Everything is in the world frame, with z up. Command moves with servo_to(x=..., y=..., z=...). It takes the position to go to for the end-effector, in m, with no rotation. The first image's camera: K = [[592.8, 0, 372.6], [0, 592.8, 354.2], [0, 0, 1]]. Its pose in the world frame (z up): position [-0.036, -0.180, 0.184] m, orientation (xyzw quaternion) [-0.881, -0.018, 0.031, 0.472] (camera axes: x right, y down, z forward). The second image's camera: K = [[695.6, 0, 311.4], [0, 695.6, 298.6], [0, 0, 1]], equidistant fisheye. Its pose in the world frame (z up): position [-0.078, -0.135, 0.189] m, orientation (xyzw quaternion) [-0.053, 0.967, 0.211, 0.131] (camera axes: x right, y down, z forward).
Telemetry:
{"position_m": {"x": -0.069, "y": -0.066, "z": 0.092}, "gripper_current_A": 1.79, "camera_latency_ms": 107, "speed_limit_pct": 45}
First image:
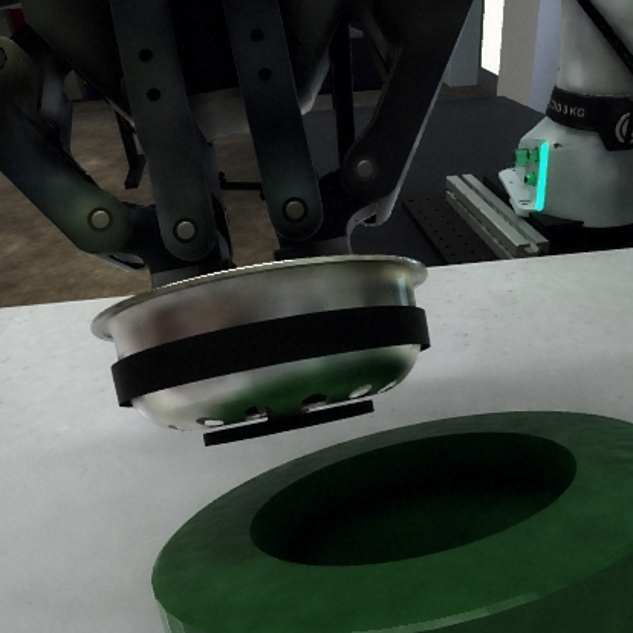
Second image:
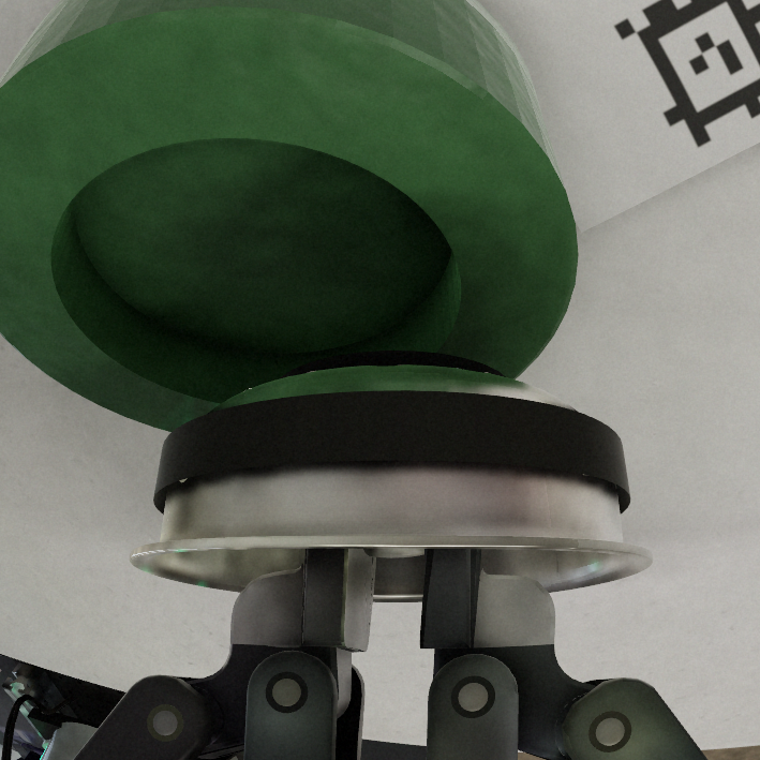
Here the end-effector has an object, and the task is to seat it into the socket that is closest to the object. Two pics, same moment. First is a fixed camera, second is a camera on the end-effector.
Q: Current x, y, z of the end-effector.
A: {"x": -0.069, "y": -0.066, "z": 0.092}
